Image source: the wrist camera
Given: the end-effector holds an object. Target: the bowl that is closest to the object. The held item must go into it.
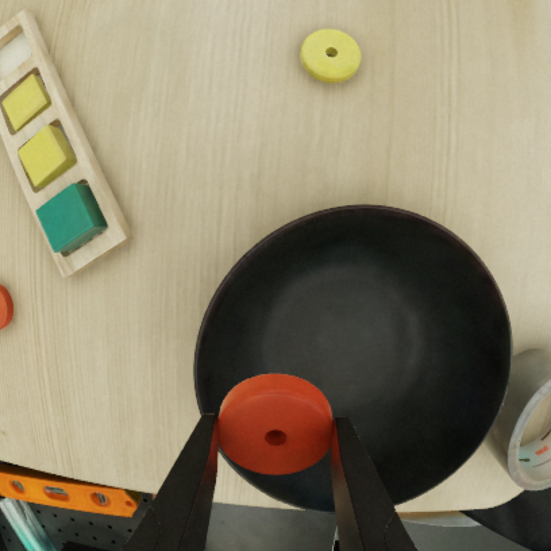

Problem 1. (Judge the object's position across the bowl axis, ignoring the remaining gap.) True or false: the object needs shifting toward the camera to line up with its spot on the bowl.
False
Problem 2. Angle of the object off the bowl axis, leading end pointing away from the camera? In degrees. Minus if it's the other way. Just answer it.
-14
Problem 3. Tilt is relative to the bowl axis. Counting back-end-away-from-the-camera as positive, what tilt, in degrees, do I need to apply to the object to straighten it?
-14 degrees
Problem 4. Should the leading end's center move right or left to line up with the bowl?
Right
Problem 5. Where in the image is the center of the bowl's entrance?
[365, 382]
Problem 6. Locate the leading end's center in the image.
[275, 417]
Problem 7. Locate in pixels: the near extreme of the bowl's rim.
[318, 215]
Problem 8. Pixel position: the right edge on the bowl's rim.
[509, 334]
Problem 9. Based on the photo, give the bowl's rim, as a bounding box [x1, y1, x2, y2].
[197, 208, 510, 512]
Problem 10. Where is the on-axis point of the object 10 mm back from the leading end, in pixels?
[275, 438]
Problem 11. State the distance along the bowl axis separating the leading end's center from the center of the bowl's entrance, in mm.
62.7
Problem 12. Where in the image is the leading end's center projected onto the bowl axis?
[399, 447]
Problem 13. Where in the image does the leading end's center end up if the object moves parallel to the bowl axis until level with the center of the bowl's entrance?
[277, 358]
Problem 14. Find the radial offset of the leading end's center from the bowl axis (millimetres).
45.3
